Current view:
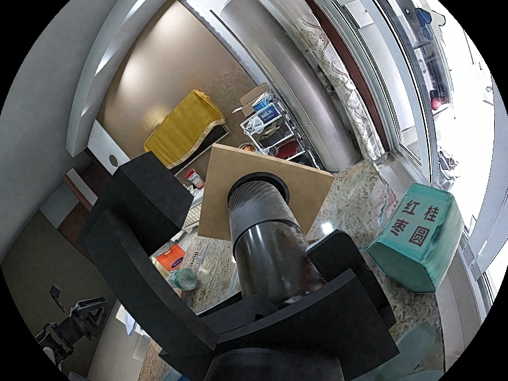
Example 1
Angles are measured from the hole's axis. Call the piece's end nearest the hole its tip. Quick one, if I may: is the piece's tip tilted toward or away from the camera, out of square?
Away

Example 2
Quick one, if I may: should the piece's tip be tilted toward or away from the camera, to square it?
Toward

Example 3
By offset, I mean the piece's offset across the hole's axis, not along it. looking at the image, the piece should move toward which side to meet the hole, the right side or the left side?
the right side

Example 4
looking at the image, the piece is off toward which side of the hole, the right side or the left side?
the left side

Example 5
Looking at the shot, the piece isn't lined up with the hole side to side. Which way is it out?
Left

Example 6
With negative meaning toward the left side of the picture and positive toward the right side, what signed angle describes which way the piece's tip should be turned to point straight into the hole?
+3°

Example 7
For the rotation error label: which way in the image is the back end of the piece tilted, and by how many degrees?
Right, 3°
